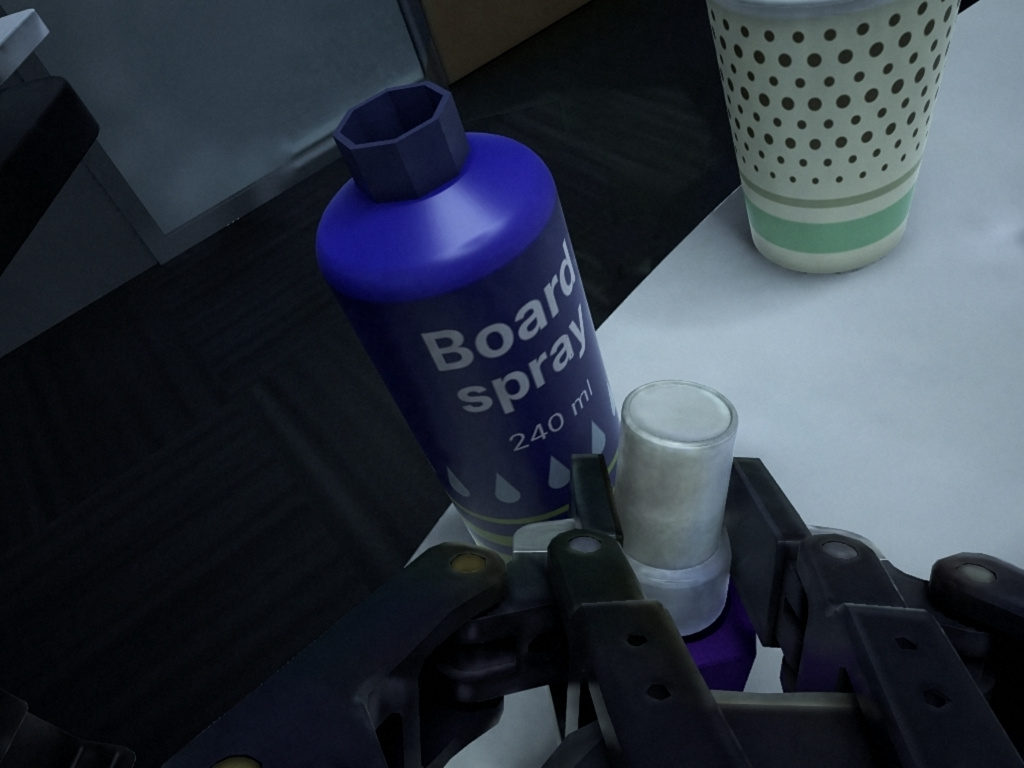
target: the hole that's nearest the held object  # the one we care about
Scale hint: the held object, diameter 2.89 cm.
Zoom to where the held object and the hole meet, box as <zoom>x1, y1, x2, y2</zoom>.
<zoom>390, 340, 810, 760</zoom>
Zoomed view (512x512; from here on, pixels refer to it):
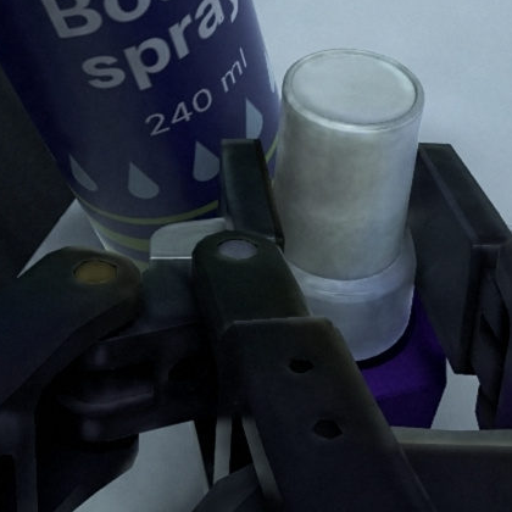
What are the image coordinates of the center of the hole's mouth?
(330, 300)
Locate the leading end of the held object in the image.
(326, 298)
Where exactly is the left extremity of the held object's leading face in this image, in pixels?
(247, 279)
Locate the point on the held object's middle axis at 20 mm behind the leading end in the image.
(337, 215)
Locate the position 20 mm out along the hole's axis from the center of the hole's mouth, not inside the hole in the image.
(348, 221)
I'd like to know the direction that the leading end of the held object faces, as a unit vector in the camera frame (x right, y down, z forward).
[0.01, 0.83, 0.56]
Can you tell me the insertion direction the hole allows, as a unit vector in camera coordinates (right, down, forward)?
[-0.05, 0.82, 0.58]
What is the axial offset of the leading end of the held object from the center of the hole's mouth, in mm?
2.1 mm
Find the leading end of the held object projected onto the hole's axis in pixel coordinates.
(332, 292)
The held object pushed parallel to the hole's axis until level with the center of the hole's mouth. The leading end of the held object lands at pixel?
(324, 306)
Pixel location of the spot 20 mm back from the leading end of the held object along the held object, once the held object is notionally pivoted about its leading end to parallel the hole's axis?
(345, 217)
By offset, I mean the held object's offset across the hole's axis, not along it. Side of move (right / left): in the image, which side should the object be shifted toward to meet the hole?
Right
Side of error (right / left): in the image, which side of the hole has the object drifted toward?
Left
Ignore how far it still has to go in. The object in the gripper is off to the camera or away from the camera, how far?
To the camera, 1.6 mm.
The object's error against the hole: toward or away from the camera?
Toward
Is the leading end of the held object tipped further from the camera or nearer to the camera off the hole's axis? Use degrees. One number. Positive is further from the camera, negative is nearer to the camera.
0
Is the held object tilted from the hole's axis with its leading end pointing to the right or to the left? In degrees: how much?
right, 4 deg
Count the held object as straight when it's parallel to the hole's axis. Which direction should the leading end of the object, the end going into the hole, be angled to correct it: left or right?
left
